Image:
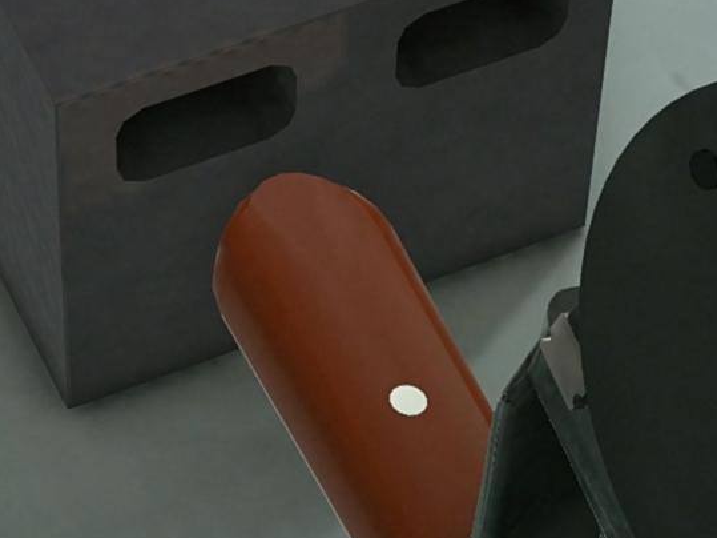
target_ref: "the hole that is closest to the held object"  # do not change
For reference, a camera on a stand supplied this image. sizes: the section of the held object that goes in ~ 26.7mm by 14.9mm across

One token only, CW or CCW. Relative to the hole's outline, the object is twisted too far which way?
CW
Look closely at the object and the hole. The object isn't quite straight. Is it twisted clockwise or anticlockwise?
clockwise
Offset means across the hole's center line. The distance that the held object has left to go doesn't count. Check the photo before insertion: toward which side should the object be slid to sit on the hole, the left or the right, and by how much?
The left, 2 mm
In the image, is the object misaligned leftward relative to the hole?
No
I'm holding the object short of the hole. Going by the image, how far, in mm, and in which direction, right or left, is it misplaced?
2 mm, right
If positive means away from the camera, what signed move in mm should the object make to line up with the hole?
+3 mm
